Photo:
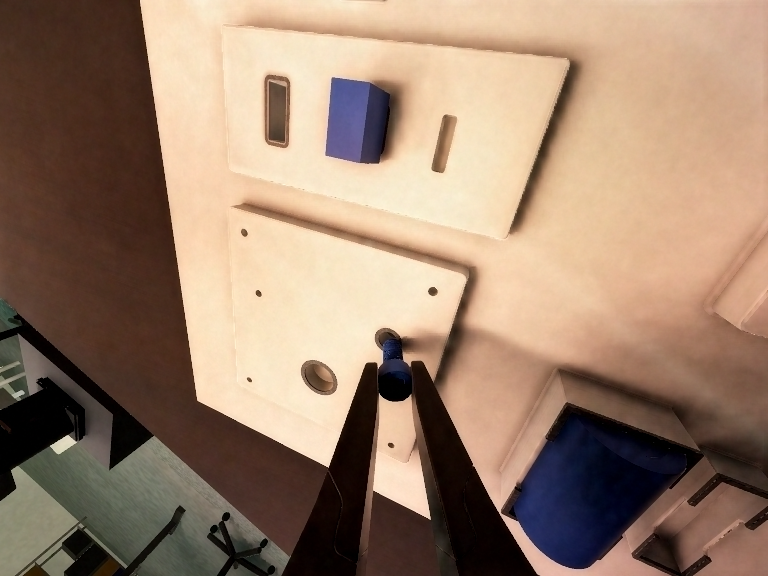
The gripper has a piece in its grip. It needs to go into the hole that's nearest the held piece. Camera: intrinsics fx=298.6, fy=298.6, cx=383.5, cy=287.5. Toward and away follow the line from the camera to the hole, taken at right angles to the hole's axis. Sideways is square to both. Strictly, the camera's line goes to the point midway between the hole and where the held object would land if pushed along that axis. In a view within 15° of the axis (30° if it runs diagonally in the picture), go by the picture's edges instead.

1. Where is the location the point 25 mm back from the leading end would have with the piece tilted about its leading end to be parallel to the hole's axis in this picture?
(369, 383)
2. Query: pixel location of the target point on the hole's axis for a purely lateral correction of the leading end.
(386, 343)
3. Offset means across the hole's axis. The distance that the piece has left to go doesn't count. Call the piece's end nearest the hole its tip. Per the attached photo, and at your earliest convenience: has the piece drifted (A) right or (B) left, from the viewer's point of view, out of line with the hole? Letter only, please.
A
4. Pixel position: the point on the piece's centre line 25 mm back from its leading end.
(395, 382)
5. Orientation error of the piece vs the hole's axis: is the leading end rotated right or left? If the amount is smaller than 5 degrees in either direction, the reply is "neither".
left
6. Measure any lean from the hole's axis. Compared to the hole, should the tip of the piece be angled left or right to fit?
Right.
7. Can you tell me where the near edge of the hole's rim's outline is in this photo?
(392, 333)
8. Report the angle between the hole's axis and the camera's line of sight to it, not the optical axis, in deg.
37 degrees
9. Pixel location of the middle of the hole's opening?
(387, 340)
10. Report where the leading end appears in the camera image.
(392, 346)
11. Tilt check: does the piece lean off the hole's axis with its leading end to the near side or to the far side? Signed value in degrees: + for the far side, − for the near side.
14
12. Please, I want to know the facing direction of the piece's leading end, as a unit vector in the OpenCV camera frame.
[-0.02, -0.31, 0.95]
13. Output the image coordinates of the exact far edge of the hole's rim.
(383, 347)
